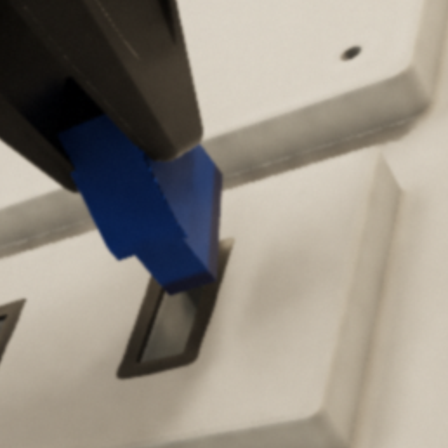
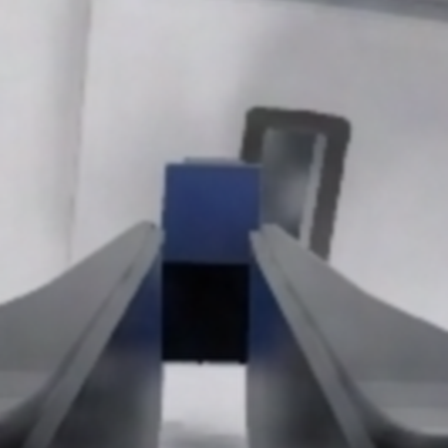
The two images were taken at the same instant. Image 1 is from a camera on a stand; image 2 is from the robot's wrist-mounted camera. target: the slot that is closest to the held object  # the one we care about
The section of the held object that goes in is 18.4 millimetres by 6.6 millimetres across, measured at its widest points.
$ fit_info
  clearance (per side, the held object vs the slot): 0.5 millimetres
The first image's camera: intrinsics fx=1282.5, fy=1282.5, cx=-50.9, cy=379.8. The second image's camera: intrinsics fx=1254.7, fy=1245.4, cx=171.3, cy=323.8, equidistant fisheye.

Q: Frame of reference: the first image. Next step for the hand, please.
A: Tilt the held object's tail end 4° right and 9° away from the camera, pivoting on its leading end. Roll it 6° clockwise, as seen from its tail end. Move the held object 7.4 mm left and 4.3 mm away from the camera. Then guide it straight in.
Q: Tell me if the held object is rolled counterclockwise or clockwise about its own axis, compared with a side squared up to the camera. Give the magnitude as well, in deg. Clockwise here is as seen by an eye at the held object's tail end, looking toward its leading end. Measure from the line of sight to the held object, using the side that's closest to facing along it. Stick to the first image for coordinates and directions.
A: clockwise, 29°
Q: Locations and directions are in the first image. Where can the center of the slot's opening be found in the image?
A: (175, 307)
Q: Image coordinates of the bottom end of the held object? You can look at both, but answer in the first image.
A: (196, 234)
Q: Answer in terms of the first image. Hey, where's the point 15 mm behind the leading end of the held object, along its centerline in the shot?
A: (137, 157)
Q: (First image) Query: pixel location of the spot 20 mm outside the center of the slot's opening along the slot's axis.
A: (100, 197)
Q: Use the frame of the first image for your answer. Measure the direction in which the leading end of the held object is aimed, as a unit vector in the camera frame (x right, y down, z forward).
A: [0.59, 0.55, 0.59]
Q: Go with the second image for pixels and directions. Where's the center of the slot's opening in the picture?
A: (284, 207)
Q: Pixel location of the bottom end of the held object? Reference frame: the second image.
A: (211, 239)
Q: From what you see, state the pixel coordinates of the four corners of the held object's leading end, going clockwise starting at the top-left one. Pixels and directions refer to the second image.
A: (183, 157), (243, 158), (238, 318), (180, 316)
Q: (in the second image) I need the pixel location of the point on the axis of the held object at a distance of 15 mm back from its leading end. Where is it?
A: (210, 278)
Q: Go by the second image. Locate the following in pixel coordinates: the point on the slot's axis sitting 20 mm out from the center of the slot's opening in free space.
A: (294, 283)
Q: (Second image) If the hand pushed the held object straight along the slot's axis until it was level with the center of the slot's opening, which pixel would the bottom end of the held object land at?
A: (211, 202)
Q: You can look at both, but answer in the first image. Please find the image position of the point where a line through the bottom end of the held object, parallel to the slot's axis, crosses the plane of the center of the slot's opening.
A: (233, 291)
